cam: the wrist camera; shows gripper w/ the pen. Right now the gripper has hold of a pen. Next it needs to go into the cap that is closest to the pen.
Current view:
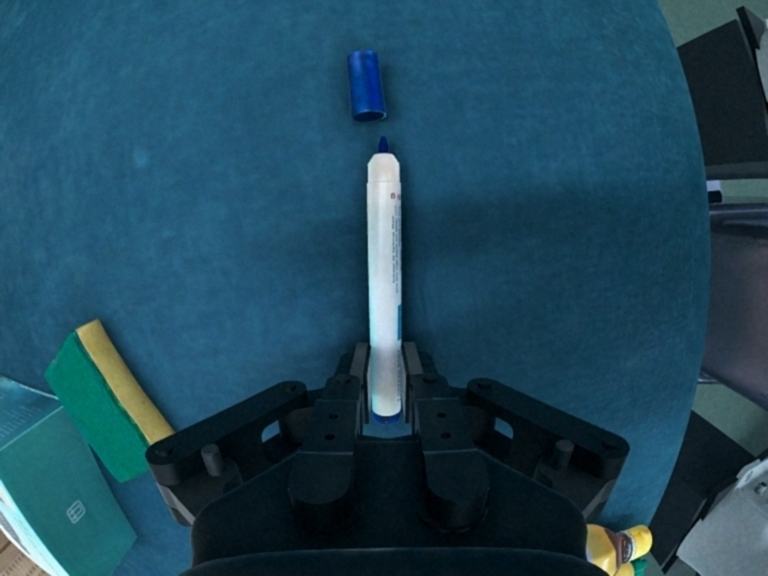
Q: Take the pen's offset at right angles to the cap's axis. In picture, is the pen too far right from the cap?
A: Yes
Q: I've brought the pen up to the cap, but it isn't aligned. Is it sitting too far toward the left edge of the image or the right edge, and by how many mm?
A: The right edge, 5 mm
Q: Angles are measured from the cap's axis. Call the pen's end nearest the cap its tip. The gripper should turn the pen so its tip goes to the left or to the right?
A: So the tip goes to the left.
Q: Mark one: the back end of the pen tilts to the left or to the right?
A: left
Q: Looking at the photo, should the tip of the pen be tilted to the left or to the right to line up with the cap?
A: To the left.
